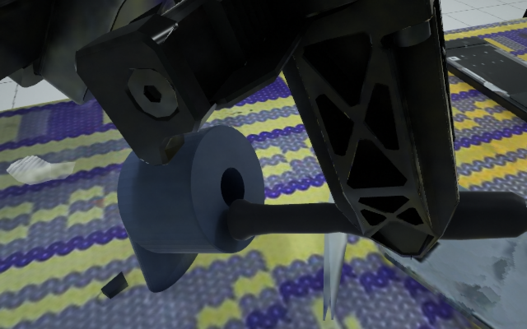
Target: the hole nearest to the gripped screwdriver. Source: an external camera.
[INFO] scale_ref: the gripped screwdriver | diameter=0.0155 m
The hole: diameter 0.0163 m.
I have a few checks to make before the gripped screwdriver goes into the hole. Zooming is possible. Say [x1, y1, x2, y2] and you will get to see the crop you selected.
[170, 129, 370, 329]
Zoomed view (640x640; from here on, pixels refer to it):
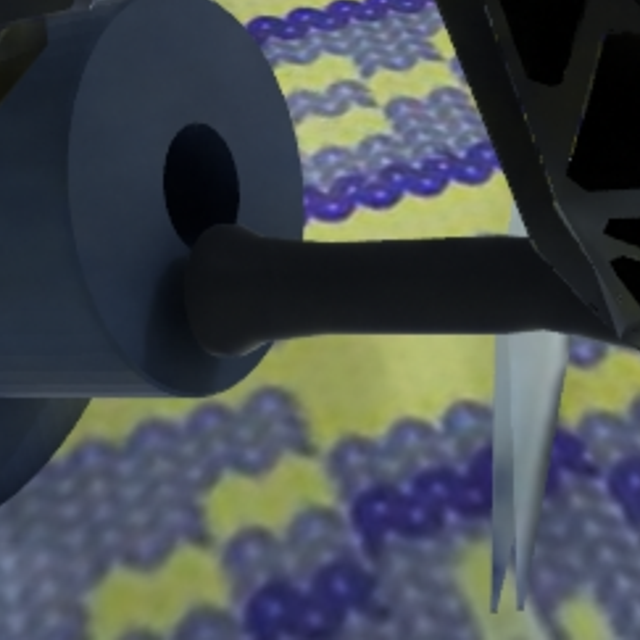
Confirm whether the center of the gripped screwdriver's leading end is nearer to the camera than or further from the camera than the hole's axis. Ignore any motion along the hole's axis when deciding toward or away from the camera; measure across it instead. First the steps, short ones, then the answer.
Leading end at [216, 290], hole at [203, 187]
Gap along the axis ≈ 3.0 mm
Pushed straight in, it lands at [196, 291]
Its miss has a component of 14.0 px nearer to the camera
Scale that way ≈ 4.7 px/mm
Offset = 14.0 / 4.7 = 3.0 mm
=> Nearer
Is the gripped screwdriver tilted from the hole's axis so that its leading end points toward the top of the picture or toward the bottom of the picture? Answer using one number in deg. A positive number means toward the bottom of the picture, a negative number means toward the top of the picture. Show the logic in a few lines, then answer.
Leading end at [216, 290]
30 mm back along its center line: [450, 285]
If it were straight, that would be at [446, 278]
The difference has a component of 7.3 px toward the bottom of the picture
At about 9.38 px/mm, that's 7.3 / 9.38 = 0.8 mm
Its back end leans asin(0.8 / 30) = 2° that way, so its leading end points toward the top of the picture
=> -2
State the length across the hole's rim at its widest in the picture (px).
132
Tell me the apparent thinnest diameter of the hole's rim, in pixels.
76
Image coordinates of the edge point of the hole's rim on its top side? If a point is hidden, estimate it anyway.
[198, 122]
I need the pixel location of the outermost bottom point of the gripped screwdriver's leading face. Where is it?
[219, 355]
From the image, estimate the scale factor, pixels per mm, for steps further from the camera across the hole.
4.6
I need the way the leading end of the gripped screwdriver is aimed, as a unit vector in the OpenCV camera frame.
[-0.88, 0.09, 0.47]
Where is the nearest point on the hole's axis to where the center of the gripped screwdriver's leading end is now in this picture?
[223, 185]
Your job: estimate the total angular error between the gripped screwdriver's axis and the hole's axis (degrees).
2
